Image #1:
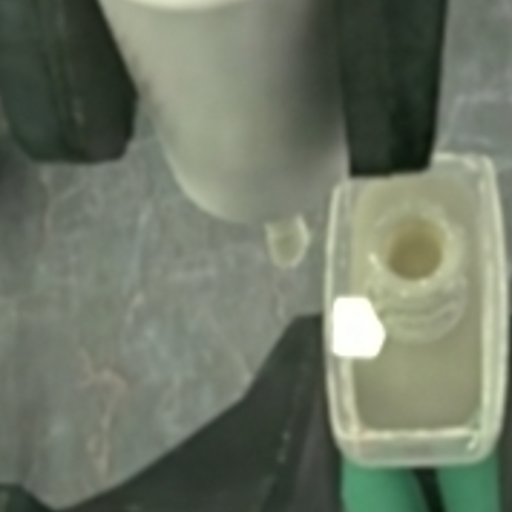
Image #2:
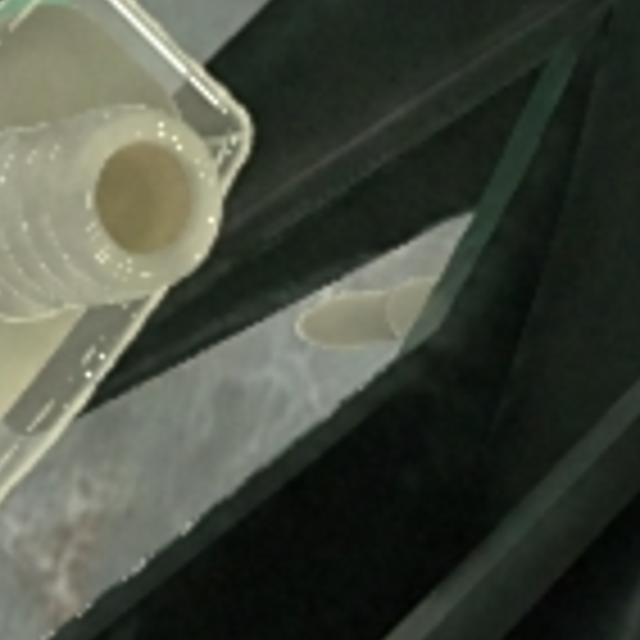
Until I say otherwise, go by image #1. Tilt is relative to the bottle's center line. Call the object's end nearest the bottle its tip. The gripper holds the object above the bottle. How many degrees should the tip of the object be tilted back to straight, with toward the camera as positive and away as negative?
-3°

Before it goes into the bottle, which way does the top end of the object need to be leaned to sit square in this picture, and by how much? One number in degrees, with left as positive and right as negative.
3°

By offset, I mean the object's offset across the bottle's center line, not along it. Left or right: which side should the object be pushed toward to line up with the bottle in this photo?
right

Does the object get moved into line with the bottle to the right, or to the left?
right

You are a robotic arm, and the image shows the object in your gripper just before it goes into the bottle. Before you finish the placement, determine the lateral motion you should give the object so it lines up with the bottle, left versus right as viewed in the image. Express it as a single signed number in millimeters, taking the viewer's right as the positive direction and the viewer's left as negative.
+12.7 mm
